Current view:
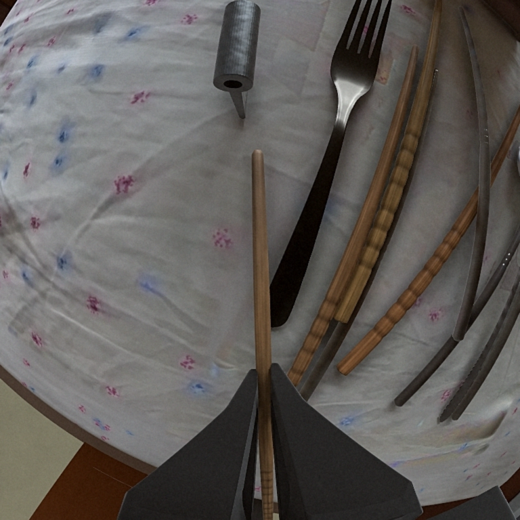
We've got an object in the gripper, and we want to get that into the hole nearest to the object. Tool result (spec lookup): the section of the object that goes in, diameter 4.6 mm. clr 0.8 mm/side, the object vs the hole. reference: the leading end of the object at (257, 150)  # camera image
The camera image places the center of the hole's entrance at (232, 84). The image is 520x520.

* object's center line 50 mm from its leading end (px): (261, 297)
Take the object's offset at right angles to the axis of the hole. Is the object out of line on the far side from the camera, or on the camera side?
On the far side from the camera, 1.8 mm.
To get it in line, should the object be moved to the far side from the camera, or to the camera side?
To the camera side, 1.8 mm.
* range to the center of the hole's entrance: 9.7 cm
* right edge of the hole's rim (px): (242, 84)
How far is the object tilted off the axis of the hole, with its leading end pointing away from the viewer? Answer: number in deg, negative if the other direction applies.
-1
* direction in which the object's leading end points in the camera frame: [-0.03, -0.98, -0.20]
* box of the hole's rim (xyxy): [223, 80, 242, 88]
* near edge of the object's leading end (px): (257, 149)
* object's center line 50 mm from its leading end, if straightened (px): (247, 297)
